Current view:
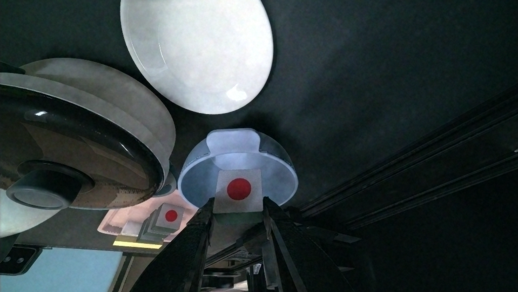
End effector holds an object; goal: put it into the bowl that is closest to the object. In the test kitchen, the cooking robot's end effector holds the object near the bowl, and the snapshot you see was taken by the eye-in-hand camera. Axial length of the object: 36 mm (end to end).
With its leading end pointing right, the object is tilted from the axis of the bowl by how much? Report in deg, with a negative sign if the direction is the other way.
+2

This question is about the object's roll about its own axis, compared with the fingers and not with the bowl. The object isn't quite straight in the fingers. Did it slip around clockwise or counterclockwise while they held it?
It slipped around counterclockwise, 6 degrees.

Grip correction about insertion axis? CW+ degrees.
+6°

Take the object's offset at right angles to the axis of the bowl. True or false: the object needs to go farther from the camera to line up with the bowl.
True

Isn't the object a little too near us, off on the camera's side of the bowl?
Yes

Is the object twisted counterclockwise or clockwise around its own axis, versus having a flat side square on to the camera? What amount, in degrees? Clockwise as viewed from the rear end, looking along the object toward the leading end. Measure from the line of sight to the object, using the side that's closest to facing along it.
4° counterclockwise

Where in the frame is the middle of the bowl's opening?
(240, 191)

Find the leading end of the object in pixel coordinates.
(240, 176)

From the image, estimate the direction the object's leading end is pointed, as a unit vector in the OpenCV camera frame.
[-0.06, -0.72, 0.70]

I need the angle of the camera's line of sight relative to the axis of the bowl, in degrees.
60

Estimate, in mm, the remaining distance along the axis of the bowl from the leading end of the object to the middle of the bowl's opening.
1 mm

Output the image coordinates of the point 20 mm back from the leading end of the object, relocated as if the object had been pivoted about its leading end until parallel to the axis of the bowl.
(240, 197)

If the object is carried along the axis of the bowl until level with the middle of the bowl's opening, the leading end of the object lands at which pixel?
(240, 175)
